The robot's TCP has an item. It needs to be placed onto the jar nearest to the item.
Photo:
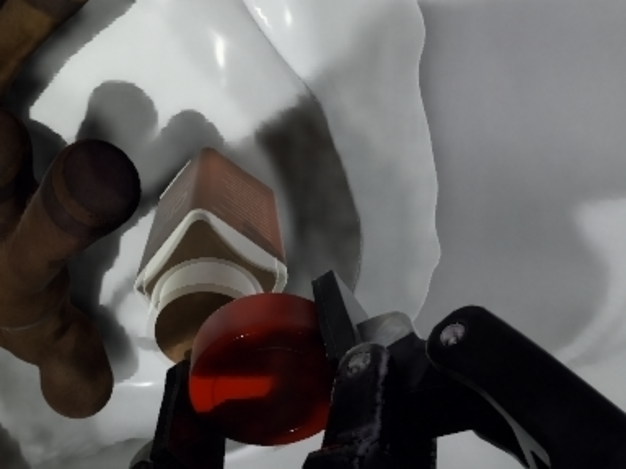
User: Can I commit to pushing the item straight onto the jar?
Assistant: Not yet. Swing the item's back end 3.2 degrees further from the camera, pivoting on its leading end. Move the item 18.8 mm to the left and 3.7 mm further from the camera. Then guide it straight on.
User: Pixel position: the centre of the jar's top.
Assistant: [206, 334]
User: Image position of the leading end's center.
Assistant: [269, 357]
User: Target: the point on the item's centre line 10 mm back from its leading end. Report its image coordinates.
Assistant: [270, 381]
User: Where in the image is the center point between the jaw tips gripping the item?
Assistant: [266, 338]
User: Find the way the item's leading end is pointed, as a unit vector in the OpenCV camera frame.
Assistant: [-0.02, -0.57, 0.82]
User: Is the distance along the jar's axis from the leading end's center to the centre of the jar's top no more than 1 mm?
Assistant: no
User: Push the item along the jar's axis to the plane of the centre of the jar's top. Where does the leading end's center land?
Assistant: [267, 325]
